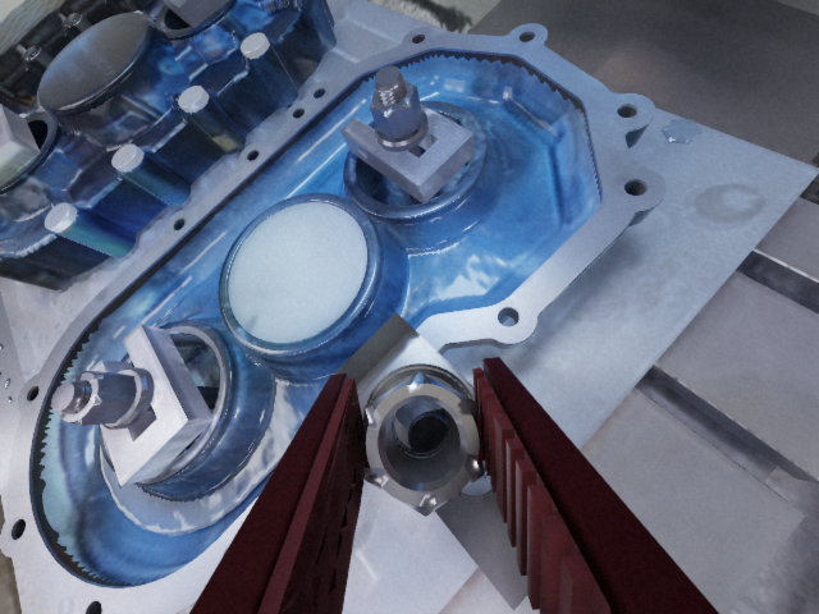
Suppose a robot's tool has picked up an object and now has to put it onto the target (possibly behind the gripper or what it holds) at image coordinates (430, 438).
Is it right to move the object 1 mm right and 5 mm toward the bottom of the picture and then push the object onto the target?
Not yet. Swing the object's tail end 11° left and 5° toward the top of the picture, pivoting on its leading end. Then make that move, and push it straight on.

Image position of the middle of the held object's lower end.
(421, 421)

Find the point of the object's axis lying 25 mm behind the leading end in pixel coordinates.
(422, 441)

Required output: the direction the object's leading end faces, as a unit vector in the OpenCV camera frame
[0.03, 0.23, 0.97]

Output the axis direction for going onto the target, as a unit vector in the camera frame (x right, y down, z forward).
[0.22, 0.31, 0.93]

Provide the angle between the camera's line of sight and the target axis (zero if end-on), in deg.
11°

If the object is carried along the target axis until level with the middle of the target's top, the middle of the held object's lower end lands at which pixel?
(425, 420)

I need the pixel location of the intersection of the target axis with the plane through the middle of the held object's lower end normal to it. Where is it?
(426, 441)
